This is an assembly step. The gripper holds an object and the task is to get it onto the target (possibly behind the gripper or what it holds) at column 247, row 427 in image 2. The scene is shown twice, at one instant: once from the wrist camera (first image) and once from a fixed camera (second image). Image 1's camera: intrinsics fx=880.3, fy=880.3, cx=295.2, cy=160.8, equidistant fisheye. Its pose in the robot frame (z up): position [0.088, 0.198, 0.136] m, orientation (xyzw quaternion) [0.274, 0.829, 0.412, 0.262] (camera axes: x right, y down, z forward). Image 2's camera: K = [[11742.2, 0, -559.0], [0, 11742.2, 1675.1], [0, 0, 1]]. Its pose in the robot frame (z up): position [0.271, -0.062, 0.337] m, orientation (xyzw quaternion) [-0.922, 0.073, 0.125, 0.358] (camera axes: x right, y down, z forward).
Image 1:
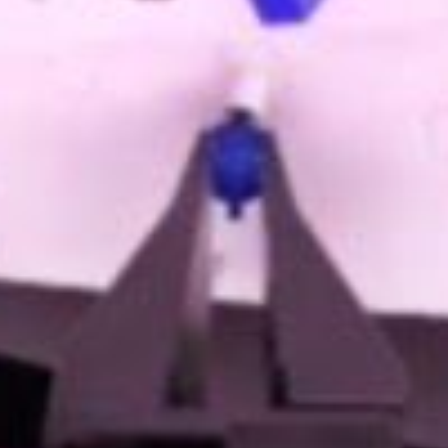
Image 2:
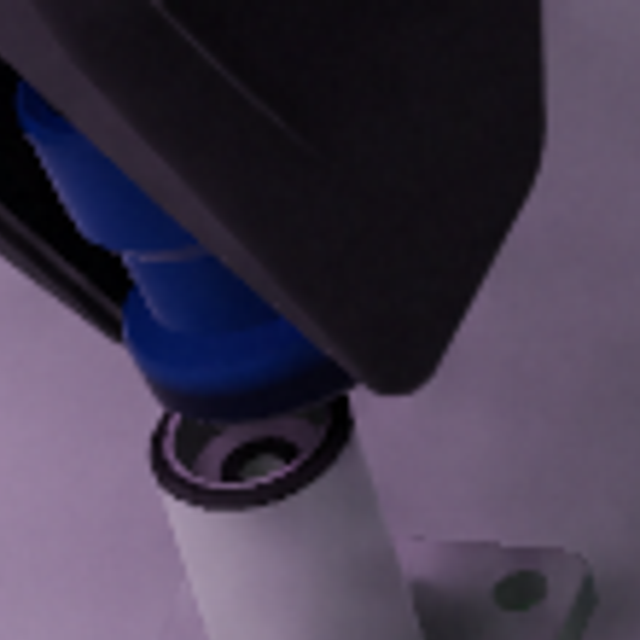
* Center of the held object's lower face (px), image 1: (236, 137)
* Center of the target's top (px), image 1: (241, 119)
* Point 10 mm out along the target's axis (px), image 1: (230, 154)
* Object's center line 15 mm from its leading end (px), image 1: (235, 191)
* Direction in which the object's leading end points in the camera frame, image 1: [-0.01, -0.84, 0.54]
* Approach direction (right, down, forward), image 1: [0.21, -0.83, 0.52]
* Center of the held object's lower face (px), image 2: (305, 320)
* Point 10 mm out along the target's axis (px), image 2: (188, 246)
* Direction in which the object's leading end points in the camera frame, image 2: [0.44, 0.70, 0.57]
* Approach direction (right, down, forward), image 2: [0.28, 0.64, 0.71]
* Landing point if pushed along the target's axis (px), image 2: (320, 365)
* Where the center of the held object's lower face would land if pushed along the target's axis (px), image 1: (239, 128)

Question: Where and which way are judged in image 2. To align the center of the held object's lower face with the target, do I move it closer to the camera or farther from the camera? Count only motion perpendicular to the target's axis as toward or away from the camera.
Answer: Closer

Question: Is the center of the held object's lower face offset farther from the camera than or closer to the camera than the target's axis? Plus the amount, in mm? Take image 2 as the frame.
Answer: 2 mm farther

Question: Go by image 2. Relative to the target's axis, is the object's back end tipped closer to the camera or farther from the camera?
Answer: Farther

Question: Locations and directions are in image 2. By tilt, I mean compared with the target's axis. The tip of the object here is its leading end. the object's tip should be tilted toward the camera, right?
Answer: no

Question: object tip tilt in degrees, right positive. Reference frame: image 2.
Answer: 8.6

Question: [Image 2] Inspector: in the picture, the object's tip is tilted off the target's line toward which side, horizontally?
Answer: Right

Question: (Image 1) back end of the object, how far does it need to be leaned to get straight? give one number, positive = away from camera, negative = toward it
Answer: +3.3°

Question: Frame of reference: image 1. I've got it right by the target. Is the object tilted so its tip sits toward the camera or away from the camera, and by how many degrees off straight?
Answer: Tip away from the camera, 3.3°
